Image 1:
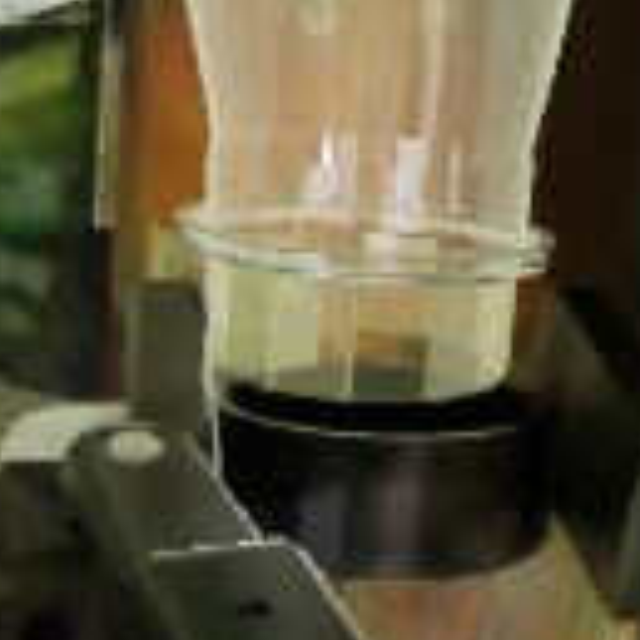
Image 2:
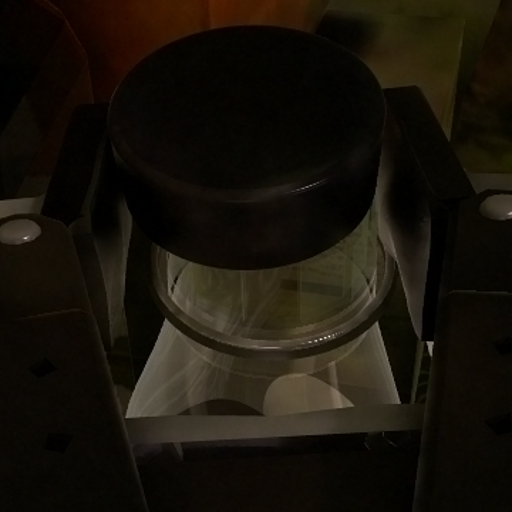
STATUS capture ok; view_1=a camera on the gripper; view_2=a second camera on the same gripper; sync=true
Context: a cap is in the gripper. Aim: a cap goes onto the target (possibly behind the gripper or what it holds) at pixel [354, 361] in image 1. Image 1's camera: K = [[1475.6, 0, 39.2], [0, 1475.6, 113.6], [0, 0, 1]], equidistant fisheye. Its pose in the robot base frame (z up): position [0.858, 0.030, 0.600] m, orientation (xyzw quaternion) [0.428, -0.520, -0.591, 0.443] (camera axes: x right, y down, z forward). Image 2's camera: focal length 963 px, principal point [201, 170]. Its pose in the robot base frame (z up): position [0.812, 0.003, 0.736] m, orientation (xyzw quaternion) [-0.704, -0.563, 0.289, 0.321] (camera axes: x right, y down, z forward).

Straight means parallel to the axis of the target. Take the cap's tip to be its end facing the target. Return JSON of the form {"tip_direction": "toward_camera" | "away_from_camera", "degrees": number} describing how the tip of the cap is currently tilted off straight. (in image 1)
{"tip_direction": "away_from_camera", "degrees": 3}
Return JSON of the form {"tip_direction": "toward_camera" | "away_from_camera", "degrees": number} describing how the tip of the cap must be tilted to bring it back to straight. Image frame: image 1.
{"tip_direction": "toward_camera", "degrees": 3}
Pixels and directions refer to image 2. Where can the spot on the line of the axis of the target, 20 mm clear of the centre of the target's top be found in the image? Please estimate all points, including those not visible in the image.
[270, 85]
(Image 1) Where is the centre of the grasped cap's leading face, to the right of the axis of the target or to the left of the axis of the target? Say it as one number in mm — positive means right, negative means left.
3.4
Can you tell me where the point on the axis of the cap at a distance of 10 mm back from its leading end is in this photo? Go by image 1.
[377, 482]
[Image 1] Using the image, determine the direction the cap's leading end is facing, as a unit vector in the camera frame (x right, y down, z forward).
[0.01, -1.00, -0.03]
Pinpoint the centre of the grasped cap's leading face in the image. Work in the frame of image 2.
[249, 178]
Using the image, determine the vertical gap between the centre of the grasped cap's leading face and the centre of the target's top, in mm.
3.5
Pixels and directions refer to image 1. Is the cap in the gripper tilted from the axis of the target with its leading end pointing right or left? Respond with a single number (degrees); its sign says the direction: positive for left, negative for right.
3
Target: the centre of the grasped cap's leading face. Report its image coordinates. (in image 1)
[381, 395]
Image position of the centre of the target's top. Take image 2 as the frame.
[271, 193]
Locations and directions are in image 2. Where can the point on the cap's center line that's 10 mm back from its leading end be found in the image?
[245, 128]
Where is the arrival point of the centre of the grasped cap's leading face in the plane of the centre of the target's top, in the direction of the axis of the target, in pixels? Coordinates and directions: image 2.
[249, 196]
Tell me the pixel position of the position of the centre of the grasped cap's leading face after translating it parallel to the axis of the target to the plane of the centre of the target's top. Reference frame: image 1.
[384, 364]
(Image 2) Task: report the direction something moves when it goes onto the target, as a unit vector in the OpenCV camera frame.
[0.05, 0.78, 0.63]
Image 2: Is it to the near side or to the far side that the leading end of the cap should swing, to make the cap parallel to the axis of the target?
near side
